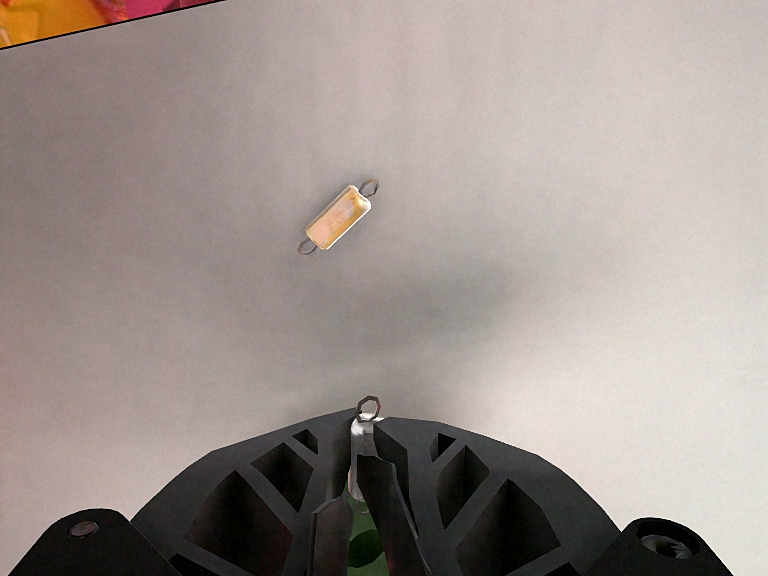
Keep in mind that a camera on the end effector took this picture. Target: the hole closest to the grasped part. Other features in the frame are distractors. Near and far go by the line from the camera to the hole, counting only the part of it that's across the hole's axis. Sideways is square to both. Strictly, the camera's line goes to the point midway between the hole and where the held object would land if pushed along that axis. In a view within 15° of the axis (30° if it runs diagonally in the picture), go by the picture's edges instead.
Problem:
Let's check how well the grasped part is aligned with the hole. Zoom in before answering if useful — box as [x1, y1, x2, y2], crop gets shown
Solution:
[190, 286, 480, 576]
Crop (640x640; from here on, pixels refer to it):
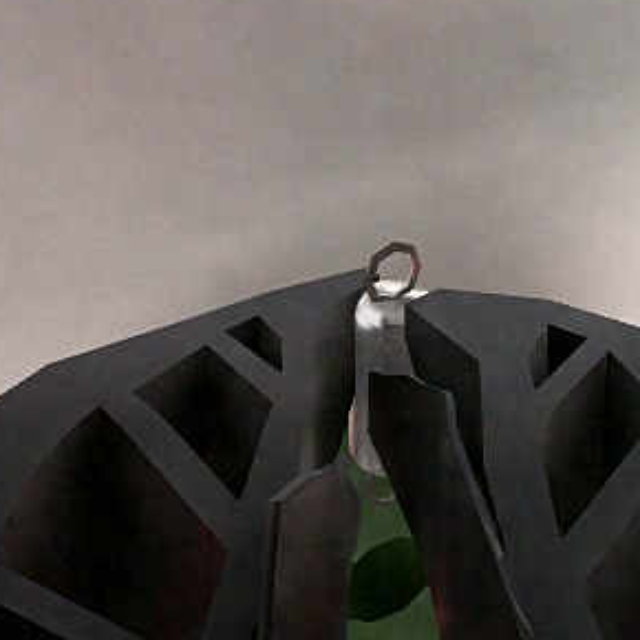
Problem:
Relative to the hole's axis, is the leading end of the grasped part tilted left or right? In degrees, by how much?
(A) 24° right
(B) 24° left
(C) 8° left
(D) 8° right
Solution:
B
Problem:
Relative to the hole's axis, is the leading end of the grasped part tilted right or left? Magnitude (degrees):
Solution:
24° left
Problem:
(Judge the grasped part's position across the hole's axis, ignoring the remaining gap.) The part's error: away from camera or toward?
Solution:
Away from the camera.
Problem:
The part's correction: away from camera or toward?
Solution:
Toward the camera.
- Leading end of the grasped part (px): (391, 506)
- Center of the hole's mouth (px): (385, 578)
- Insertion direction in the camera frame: [0.41, 0.86, 0.29]
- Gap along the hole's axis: 4.0 mm
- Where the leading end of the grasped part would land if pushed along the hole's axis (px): (409, 539)
